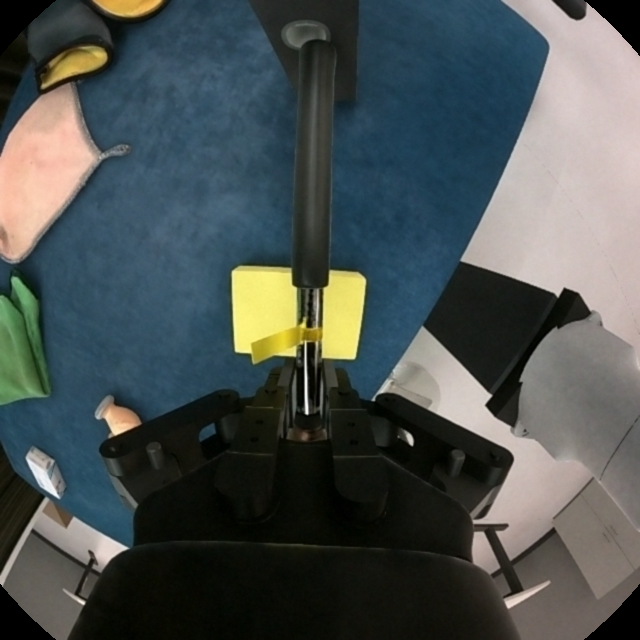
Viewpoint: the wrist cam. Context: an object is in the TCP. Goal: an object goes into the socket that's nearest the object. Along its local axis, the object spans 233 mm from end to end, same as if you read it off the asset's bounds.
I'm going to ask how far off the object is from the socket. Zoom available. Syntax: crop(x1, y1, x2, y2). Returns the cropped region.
crop(190, 0, 430, 240)
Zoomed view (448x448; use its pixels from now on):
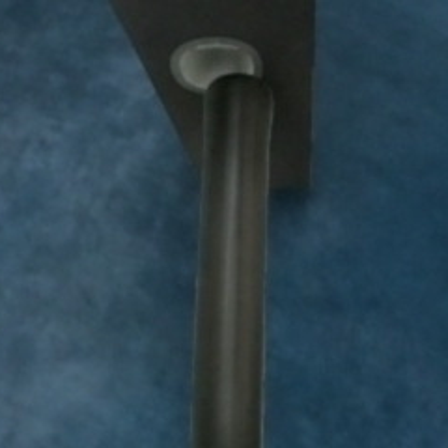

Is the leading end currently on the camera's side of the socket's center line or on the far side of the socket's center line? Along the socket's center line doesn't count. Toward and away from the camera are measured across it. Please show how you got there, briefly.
Leading end at [239, 94], socket at [216, 68]
Gap along the axis ≈ 5.4 mm
Pushed straight in, it lands at [239, 80]
Its miss has a component of 12.6 px away from the camera
Scale that way ≈ 1.84 px/mm
Offset = 12.6 / 1.84 = 6.8 mm
=> far side

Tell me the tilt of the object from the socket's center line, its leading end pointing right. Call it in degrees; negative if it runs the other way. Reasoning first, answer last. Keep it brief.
Leading end at [239, 94]
50 mm back along its center line: [233, 232]
If it were straight, that would be at [237, 239]
The difference has a component of 4.7 px left
At about 3.86 px/mm, that's 4.7 / 3.86 = 1.2 mm
Its tail end leans asin(1.2 / 50) = 1° that way, so its leading end points right
=> 1

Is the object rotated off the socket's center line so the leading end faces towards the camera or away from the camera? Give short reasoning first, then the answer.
If it were straight, the object would be seen about 55° from end-on
It's seen about 49° from end-on
Its tail end leans 55 - 49 = 6° towards the camera, so its leading end points away from the camera
=> away

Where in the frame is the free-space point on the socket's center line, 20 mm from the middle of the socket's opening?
[215, 120]

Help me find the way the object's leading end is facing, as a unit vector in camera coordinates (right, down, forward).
[0.03, -0.97, -0.23]
